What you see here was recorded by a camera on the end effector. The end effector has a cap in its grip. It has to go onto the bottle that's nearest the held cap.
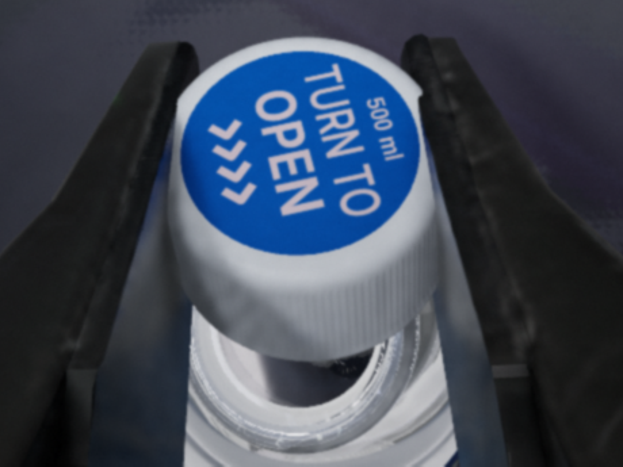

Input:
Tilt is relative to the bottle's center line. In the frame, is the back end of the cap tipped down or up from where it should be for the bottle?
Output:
up

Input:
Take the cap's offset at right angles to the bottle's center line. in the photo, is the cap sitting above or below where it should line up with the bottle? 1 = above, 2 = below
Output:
1

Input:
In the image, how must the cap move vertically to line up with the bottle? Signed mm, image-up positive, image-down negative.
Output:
-11 mm

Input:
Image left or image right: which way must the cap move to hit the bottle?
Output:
Image left
